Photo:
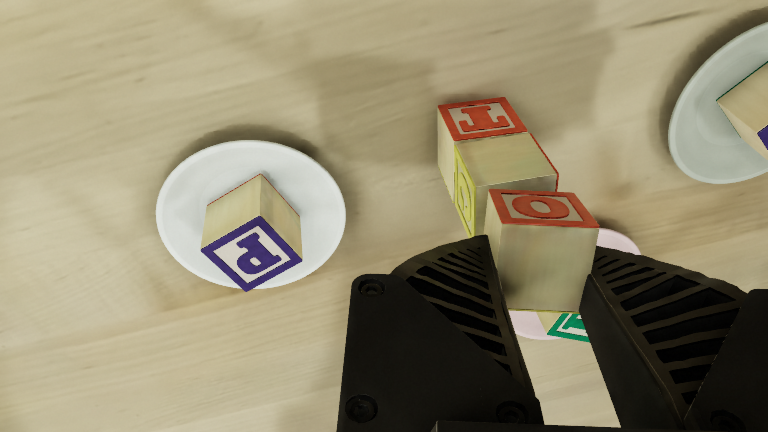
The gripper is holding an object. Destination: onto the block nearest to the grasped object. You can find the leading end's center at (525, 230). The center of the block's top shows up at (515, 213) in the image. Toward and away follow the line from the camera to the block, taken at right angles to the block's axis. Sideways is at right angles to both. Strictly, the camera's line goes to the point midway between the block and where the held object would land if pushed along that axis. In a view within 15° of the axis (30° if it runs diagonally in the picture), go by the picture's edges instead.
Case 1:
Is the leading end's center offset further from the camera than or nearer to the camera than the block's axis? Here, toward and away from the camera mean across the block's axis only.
Further
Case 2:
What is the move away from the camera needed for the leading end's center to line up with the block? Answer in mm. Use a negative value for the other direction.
-2
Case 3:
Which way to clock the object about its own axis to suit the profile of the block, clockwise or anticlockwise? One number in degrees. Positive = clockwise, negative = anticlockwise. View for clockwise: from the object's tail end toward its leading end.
-8
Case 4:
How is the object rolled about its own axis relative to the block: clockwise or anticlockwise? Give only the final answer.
Clockwise
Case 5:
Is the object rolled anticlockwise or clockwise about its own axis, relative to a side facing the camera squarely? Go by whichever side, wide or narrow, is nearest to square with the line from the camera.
Clockwise
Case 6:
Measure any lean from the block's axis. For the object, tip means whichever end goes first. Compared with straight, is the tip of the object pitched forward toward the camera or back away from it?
The tip is pitched back away from the camera.
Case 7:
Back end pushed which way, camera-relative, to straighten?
Away from the camera.
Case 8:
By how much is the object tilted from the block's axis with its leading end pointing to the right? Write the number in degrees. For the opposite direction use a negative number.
1
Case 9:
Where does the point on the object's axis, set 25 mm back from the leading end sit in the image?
(541, 263)
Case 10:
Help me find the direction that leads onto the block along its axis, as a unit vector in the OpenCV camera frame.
[-0.15, -0.60, 0.78]
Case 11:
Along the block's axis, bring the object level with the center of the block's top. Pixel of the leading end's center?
(517, 216)
